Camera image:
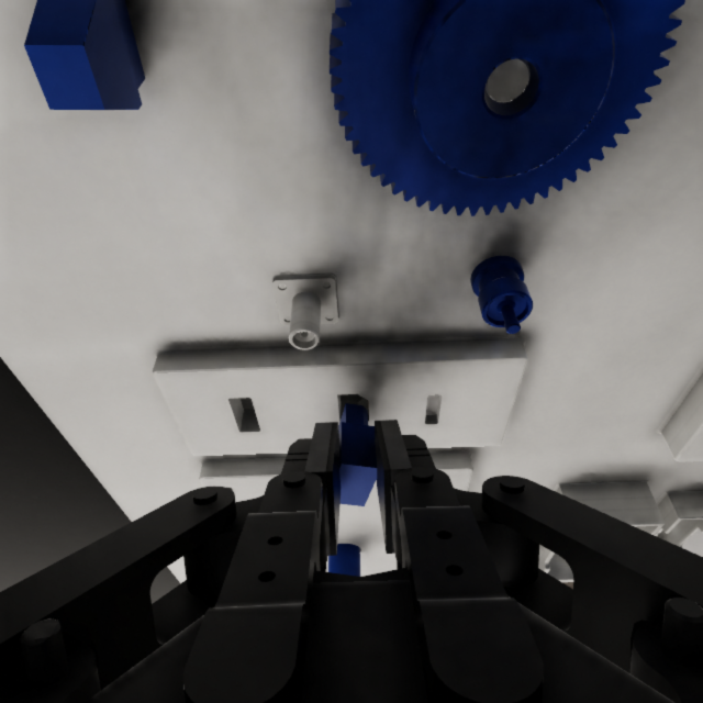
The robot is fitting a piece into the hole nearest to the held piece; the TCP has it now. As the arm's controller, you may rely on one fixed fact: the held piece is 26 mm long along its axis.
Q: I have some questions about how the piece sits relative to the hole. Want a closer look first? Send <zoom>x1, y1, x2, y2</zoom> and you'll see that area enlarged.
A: <zoom>260, 360, 420, 520</zoom>
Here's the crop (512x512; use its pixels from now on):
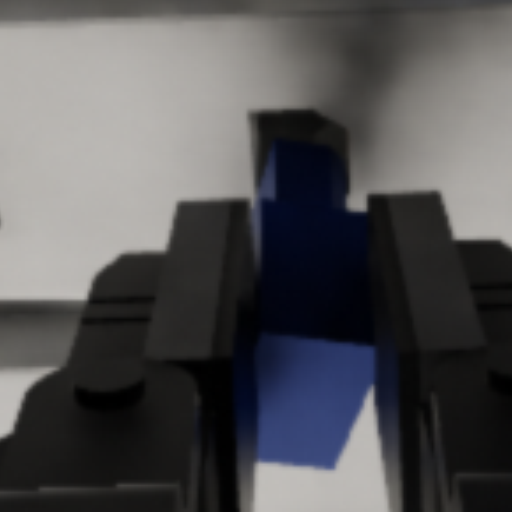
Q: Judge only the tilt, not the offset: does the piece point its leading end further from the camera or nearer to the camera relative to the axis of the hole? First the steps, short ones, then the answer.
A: Leading end at (294, 194)
20 mm back along its center line: (298, 350)
If it were straight, that would be at (297, 360)
The difference has a component of 9.2 px nearer to the camera
At about 5.21 px/mm, that's 9.2 / 5.21 = 1.8 mm
Its back end leans asin(1.8 / 20) = 5° that way, so its leading end points further from the camera
=> Further
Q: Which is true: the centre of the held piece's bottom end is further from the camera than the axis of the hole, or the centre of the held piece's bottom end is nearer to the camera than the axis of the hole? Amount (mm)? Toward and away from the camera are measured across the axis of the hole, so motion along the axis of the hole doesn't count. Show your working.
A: Leading end at (294, 194), hole at (300, 164)
Gap along the axis ≈ 1.2 mm
Pushed straight in, it lands at (294, 185)
Its miss has a component of 20.0 px further from the camera
Scale that way ≈ 5.55 px/mm
Offset = 20.0 / 5.55 = 3.6 mm
=> Further, 3.6 mm
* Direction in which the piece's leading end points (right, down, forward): [-0.02, -0.67, 0.74]
